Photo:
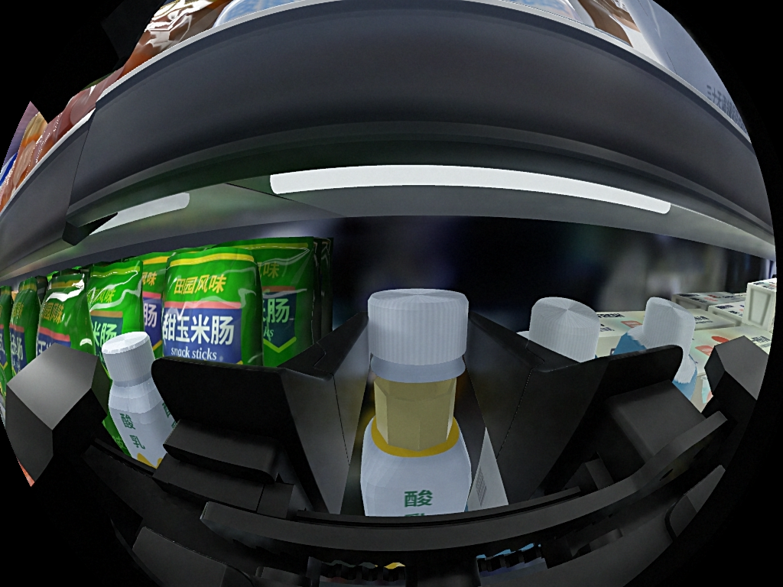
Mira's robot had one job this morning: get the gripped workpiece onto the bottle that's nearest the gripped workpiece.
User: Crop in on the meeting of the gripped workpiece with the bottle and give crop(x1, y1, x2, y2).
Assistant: crop(340, 240, 530, 430)
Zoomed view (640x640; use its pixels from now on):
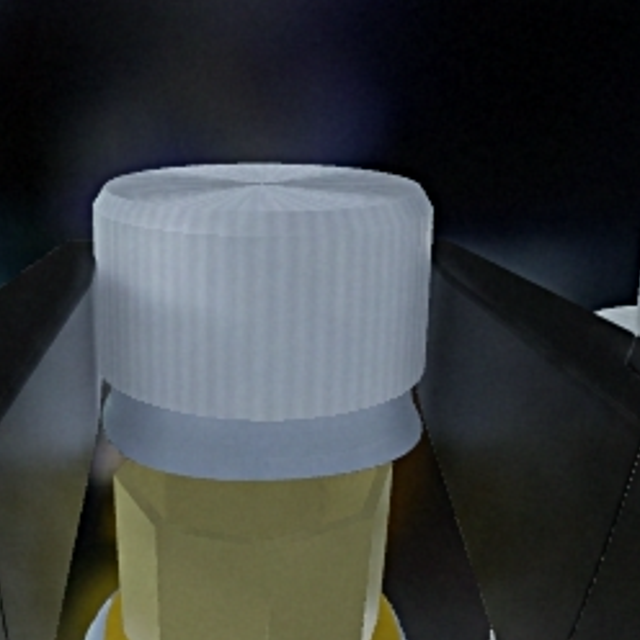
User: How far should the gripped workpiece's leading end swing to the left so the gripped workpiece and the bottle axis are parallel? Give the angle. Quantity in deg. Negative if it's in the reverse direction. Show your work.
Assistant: Leading end at (260, 411)
20 mm back along its center line: (262, 241)
If it were straight, that would be at (261, 244)
The difference has a component of 1.1 px to the right
At about 9.2 px/mm, that's 1.1 / 9.2 = 0.1 mm
Its tail end leans asin(0.1 / 20) = 0° that way
=> 0
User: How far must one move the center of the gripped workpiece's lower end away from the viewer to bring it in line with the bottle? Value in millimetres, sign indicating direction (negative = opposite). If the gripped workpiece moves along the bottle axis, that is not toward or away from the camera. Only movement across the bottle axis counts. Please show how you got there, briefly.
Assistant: Leading end at (260, 411), bottle at (254, 471)
Gap along the axis ≈ 5.0 mm
Pushed straight on, it lands at (259, 448)
Its miss has a component of 22.5 px away from the viewer
Scale that way ≈ 4.21 px/mm
Offset = 22.5 / 4.21 = 5.3 mm
=> -5.3
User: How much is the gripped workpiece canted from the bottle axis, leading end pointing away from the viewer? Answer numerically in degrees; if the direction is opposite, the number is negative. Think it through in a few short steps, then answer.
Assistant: If it were straight, the gripped workpiece would be seen about 64° from end-on
It's seen about 68° from end-on
Its tail end leans 68 - 64 = 4° away from the viewer, so its leading end points toward the viewer
=> -4
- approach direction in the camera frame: [0.02, 0.98, 0.21]
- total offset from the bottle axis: 5.4 mm
